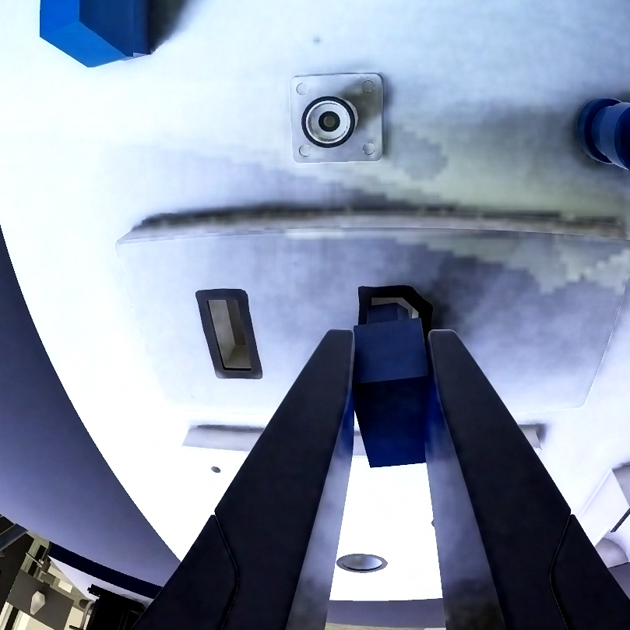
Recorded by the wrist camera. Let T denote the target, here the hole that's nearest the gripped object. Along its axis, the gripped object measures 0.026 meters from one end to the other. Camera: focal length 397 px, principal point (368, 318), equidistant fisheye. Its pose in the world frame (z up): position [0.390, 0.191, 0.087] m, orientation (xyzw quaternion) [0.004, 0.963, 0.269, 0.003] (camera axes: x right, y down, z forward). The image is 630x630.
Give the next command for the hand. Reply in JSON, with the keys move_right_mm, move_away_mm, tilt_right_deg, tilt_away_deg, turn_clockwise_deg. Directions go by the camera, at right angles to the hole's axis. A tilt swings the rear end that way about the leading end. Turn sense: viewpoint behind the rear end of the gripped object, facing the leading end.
{"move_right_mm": 0.5, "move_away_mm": 0.2, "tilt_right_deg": 1, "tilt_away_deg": -1, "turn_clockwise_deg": 0}

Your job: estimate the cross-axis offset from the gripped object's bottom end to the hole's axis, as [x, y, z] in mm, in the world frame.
[-0.5, 0.1, 0.0]

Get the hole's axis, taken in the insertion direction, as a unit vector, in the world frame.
[0.00, 0.00, -1.00]

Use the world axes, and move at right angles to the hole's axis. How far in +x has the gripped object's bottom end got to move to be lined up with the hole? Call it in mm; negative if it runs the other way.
-1

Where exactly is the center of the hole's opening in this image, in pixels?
(394, 335)

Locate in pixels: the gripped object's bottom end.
(392, 336)

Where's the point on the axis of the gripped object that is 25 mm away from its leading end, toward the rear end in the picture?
(396, 423)

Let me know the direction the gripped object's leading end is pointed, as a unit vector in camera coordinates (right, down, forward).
[0.02, -0.54, 0.84]

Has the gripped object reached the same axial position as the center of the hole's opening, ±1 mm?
yes

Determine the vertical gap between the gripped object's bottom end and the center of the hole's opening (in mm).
1 mm

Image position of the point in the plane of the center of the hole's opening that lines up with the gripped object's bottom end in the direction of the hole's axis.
(392, 334)

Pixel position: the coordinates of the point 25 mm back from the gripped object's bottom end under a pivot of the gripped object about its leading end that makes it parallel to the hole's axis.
(399, 420)
